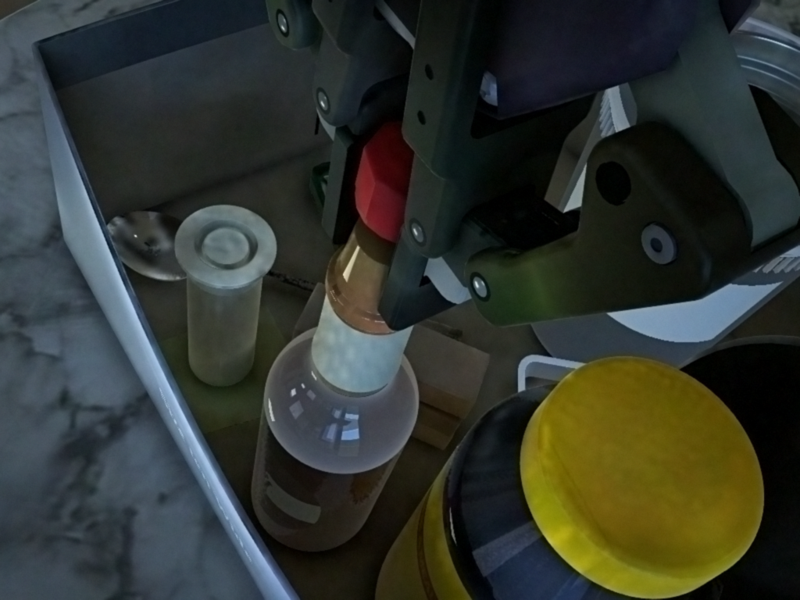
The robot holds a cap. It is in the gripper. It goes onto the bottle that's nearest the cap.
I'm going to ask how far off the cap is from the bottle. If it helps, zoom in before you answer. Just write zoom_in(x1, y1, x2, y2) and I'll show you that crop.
zoom_in(340, 140, 490, 290)
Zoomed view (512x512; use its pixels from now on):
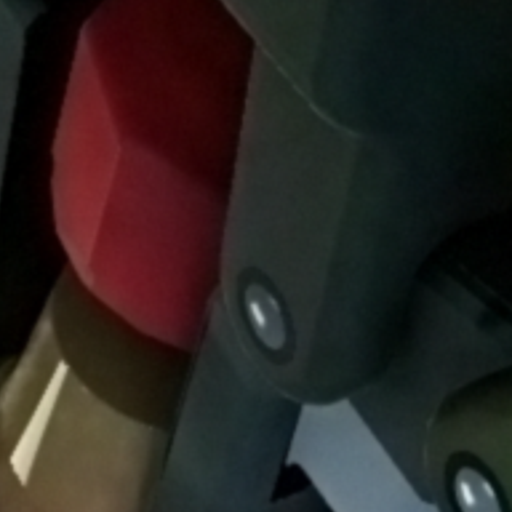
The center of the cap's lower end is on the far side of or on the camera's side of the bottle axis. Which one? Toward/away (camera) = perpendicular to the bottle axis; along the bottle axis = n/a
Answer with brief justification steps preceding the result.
Leading end at [228, 217], bottle at [184, 323]
Gap along the axis ≈ 8.1 mm
Pushed straight on, it lands at [204, 292]
Its miss has a component of 35.9 px away from the camera
Scale that way ≈ 11.6 px/mm
Offset = 35.9 / 11.6 = 3.1 mm
=> Far side
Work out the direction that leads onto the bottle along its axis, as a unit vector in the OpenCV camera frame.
[-0.19, 0.53, 0.83]
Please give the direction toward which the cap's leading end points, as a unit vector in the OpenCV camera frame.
[-0.21, 0.53, 0.82]
